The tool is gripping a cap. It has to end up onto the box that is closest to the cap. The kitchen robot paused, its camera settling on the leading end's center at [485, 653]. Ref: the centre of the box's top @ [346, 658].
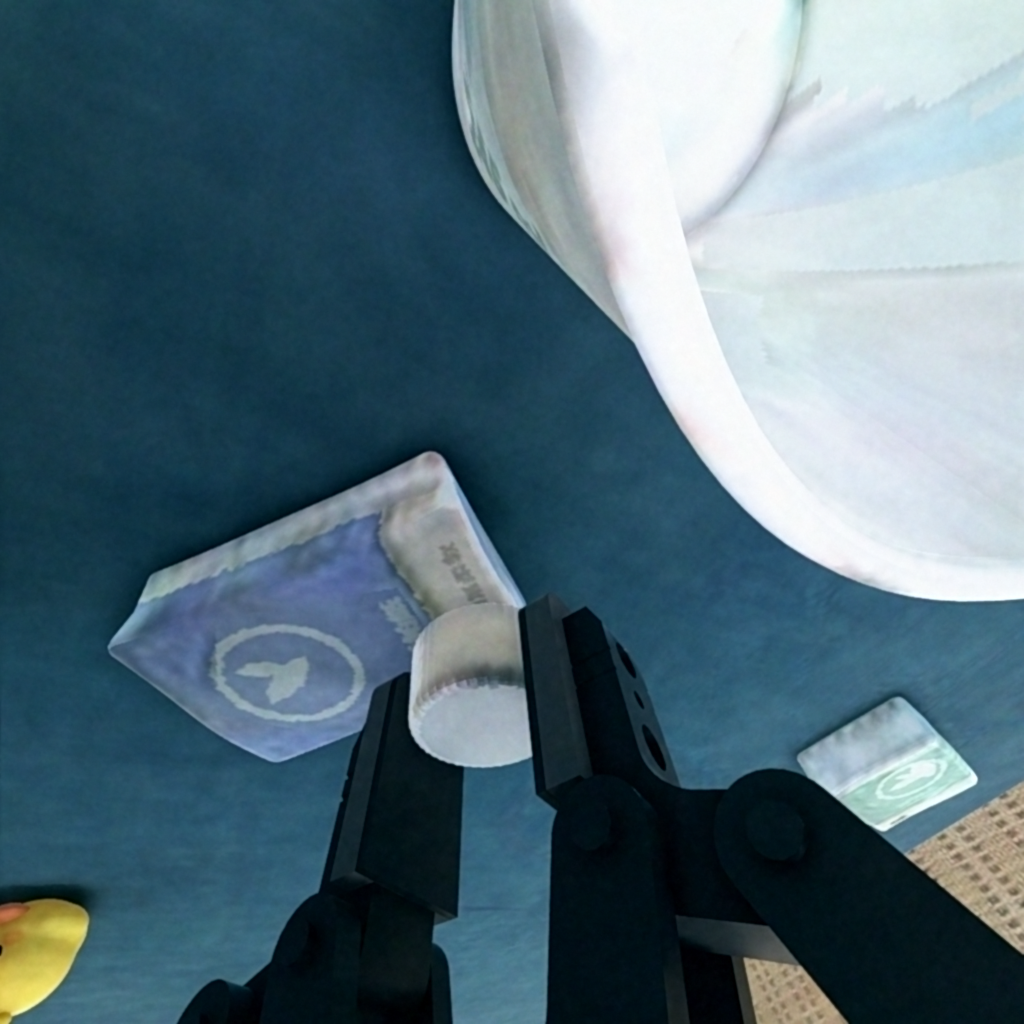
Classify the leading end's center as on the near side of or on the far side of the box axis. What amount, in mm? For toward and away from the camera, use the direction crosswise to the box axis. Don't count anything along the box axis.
6.9 mm to the near side
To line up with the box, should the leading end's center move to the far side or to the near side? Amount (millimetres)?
6.9 mm to the far side
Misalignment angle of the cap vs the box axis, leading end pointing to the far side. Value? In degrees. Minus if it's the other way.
0
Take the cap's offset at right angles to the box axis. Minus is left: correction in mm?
-29.1 mm
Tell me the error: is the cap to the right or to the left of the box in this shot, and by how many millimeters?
To the right, 29.1 millimeters
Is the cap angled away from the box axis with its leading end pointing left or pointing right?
Right
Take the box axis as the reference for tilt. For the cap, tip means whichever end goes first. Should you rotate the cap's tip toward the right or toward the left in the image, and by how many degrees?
Toward the left, 6°
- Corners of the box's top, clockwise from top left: [96, 657], [454, 504], [542, 659], [266, 771]
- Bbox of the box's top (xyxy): [96, 504, 542, 771]
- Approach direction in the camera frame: [-0.19, -0.57, 0.80]
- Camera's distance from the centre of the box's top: 12.3 cm
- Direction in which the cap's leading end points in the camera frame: [-0.09, -0.57, 0.81]
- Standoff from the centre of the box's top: 8.3 mm
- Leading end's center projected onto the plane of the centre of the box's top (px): [480, 623]
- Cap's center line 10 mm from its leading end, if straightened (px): [493, 694]
